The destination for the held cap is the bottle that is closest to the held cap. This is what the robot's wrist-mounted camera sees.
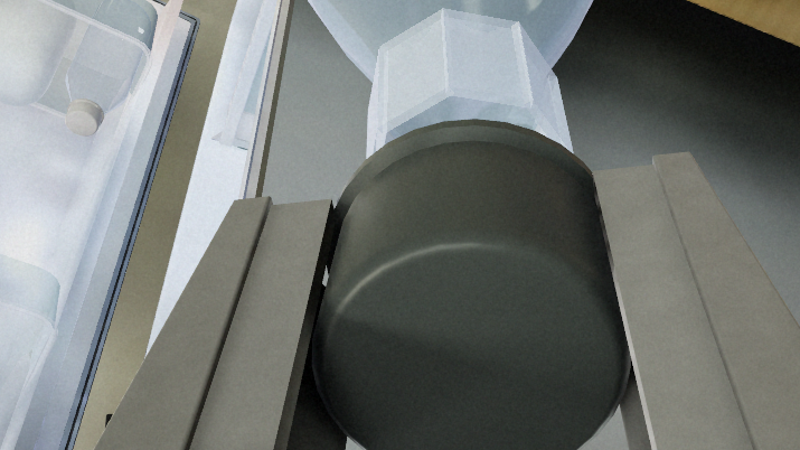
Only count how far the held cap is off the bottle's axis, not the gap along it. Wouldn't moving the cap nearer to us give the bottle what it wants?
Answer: No
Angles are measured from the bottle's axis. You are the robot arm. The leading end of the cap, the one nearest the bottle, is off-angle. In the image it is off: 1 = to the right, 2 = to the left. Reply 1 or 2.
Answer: 1
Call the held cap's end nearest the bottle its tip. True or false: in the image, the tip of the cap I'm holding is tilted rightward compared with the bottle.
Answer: True
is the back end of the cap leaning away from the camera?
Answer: no
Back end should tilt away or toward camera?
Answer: away
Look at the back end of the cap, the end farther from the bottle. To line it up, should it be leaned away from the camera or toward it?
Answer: Away
